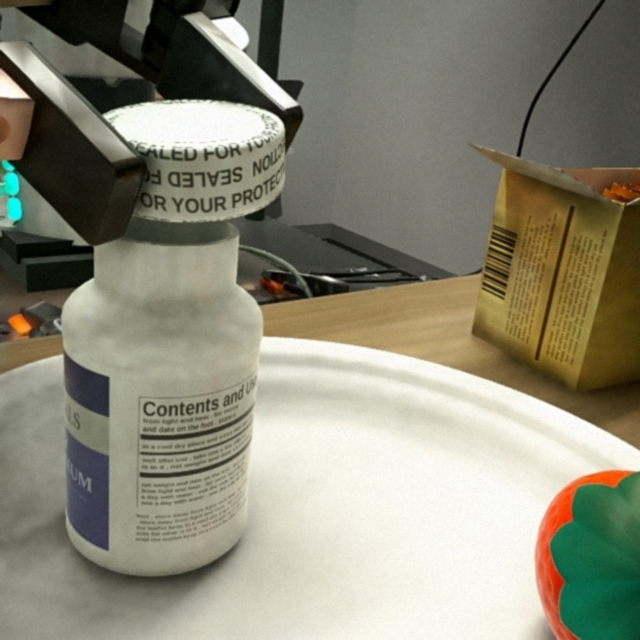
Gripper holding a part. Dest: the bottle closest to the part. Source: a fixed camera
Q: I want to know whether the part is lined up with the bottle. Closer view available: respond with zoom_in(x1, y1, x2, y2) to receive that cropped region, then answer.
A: zoom_in(0, 0, 390, 390)
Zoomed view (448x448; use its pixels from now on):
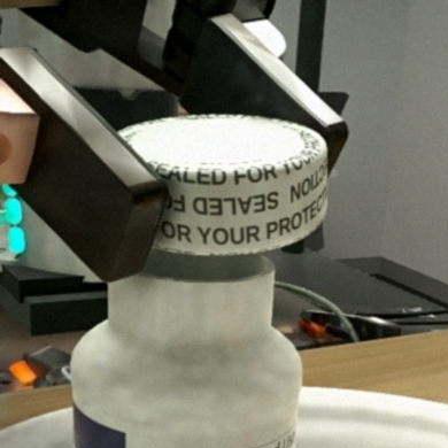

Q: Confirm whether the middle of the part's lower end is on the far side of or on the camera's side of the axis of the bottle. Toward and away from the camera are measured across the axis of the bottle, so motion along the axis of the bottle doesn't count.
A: Camera's side

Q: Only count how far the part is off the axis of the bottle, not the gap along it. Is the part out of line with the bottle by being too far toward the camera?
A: Yes

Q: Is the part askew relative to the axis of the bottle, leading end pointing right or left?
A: Right

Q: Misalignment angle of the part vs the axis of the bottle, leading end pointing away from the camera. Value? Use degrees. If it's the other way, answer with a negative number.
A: 8

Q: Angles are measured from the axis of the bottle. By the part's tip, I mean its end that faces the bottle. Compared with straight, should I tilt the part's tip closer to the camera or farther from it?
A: Closer to the camera.

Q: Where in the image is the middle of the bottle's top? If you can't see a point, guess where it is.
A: (193, 259)

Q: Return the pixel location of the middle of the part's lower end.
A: (222, 219)

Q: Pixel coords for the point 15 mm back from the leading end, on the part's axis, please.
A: (217, 140)

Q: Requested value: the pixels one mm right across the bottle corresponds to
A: 5.2

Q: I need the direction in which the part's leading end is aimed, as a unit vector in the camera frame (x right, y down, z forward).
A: [-0.03, 0.87, 0.50]

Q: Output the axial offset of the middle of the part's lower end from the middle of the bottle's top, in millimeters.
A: 9.1 mm

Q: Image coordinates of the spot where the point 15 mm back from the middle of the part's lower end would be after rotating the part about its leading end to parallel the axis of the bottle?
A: (225, 138)

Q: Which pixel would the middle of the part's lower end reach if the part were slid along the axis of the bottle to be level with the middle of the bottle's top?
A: (219, 266)
